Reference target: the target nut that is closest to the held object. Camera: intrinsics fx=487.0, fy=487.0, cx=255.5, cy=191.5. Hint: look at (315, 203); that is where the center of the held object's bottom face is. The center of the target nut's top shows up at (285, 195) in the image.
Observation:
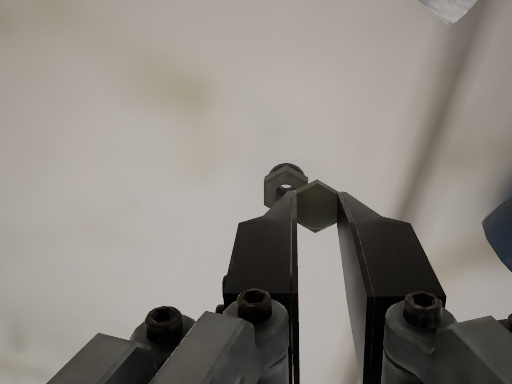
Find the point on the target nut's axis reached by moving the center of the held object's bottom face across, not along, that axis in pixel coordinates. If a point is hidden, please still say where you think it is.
(284, 214)

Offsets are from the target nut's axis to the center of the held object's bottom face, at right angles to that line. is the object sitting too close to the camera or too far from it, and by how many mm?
too close to the camera, 4 mm

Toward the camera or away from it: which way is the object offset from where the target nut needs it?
Toward

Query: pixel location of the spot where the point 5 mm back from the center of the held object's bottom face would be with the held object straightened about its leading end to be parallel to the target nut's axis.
(316, 210)

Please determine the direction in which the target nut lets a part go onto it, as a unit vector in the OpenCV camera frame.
[0.09, -0.38, 0.92]

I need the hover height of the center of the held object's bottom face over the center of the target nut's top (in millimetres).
14 mm

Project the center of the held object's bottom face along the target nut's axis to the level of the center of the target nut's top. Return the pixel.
(314, 184)

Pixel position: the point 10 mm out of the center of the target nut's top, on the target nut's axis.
(284, 208)

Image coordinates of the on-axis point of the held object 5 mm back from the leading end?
(316, 210)
